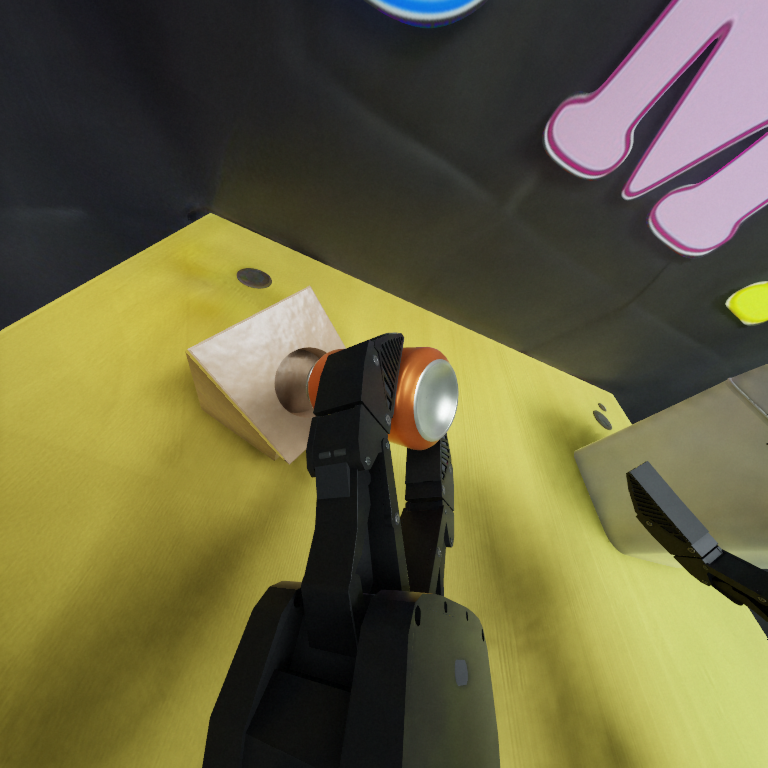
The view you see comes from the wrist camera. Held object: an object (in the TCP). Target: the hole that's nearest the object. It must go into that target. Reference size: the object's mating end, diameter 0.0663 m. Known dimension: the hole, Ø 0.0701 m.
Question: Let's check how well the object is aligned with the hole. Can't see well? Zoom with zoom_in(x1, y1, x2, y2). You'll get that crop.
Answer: zoom_in(160, 230, 450, 520)
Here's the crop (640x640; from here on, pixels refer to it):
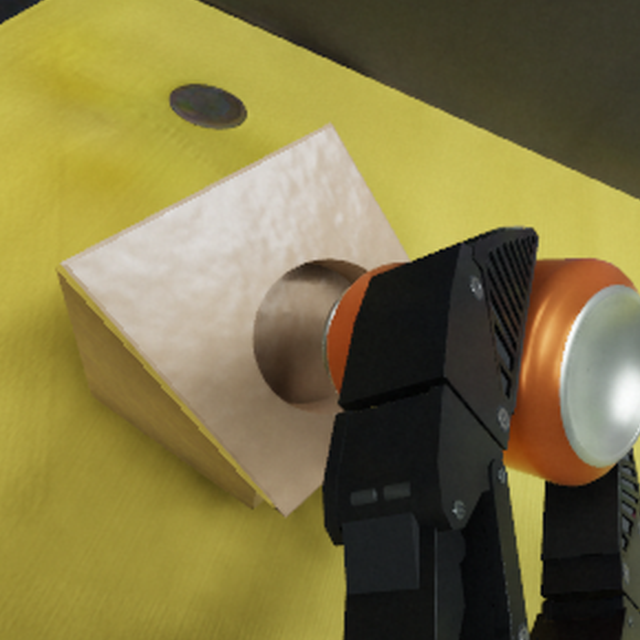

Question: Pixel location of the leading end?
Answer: (379, 341)

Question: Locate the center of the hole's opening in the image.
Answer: (333, 337)

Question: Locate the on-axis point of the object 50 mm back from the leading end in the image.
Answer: (459, 353)

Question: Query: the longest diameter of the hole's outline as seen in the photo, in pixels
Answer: 156 px

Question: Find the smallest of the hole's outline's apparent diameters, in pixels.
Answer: 148 px

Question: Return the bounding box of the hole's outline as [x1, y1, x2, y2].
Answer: [253, 259, 401, 414]

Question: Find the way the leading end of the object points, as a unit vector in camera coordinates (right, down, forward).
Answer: [-0.72, -0.08, 0.68]

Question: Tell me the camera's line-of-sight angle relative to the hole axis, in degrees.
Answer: 24°

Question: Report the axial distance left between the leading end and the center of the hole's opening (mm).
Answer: 27.4 mm

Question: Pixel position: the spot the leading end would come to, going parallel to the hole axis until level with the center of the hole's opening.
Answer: (350, 338)

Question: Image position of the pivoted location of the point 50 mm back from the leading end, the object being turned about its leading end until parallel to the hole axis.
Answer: (447, 350)

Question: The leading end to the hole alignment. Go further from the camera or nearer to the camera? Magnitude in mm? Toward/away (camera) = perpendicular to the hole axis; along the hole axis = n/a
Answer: Nearer, 8.1 mm

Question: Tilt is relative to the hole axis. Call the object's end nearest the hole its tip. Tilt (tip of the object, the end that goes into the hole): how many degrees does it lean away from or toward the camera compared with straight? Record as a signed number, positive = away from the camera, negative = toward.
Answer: -7°

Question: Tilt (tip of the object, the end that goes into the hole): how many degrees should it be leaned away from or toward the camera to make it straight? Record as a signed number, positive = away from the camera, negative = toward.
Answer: 7°
